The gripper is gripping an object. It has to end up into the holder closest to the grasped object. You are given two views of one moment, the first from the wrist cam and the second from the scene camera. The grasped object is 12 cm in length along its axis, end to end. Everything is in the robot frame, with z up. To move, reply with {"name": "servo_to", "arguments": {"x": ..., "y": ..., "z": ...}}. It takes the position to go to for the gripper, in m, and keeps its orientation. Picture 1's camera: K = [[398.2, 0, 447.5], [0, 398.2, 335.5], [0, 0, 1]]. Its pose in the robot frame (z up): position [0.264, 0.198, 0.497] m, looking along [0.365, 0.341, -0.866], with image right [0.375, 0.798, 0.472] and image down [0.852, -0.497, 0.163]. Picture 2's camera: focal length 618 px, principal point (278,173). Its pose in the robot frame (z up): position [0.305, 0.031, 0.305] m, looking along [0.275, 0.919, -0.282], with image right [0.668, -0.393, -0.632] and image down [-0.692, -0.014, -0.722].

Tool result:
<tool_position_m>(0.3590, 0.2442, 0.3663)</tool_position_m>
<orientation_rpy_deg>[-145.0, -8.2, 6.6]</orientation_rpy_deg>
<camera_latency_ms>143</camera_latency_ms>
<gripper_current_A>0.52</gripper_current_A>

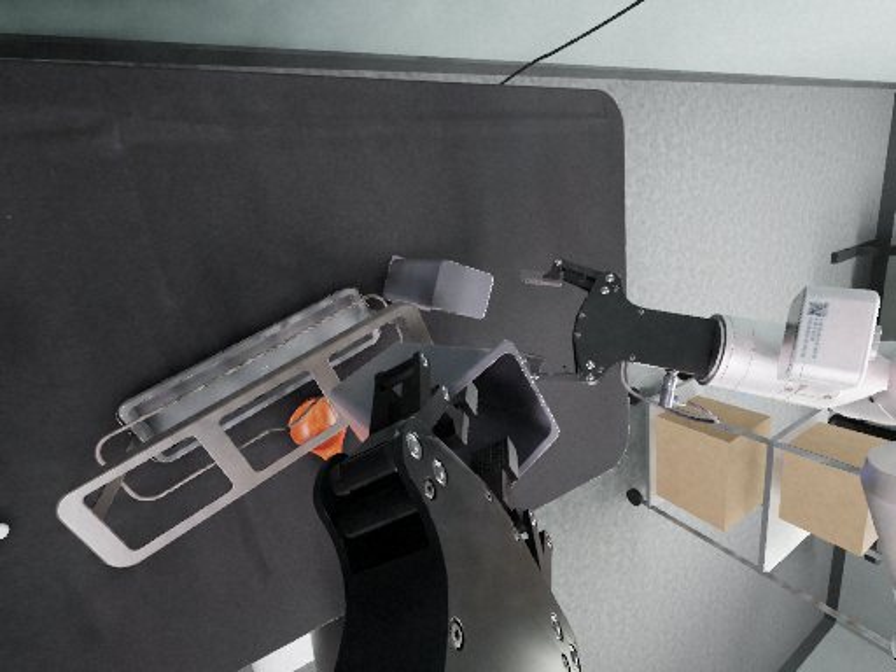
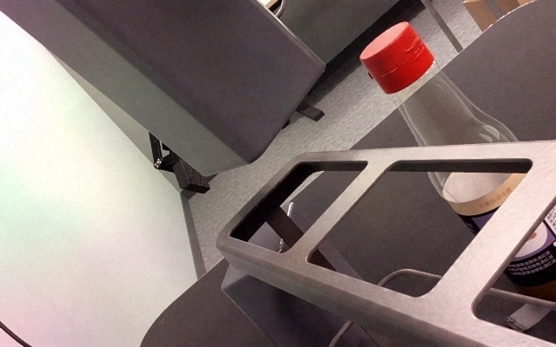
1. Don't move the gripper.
{"name": "servo_to", "arguments": {"x": 0.3590, "y": 0.2442, "z": 0.3663}}
